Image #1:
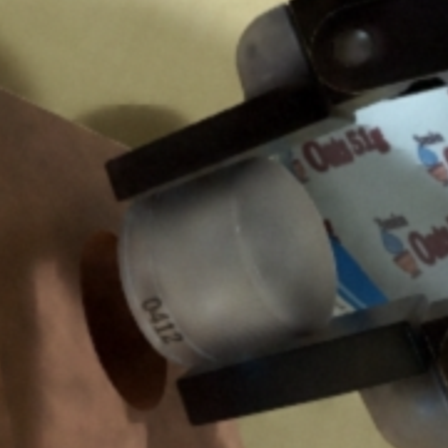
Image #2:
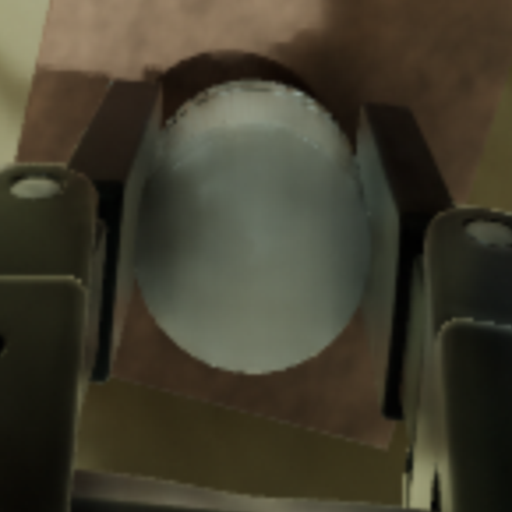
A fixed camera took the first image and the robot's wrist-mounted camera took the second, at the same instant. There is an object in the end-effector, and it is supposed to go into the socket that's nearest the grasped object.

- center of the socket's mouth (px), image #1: (126, 316)
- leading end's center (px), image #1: (178, 276)
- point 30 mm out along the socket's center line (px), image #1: (282, 269)
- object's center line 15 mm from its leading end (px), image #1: (248, 253)
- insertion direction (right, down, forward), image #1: [-0.87, 0.35, 0.33]
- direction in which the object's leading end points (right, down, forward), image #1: [-0.72, 0.37, 0.58]
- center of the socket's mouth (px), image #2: (230, 146)
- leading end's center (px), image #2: (252, 191)
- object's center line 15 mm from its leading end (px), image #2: (252, 224)
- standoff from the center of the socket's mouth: 12 mm
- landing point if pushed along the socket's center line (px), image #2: (255, 149)
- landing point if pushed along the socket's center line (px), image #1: (120, 295)
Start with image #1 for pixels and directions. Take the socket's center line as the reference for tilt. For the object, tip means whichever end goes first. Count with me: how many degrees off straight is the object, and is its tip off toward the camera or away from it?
17 degrees, away from the camera.
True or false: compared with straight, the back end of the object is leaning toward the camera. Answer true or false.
true
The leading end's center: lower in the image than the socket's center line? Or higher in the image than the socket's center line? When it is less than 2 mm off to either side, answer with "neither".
higher
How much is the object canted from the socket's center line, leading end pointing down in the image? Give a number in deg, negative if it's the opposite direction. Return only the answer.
0
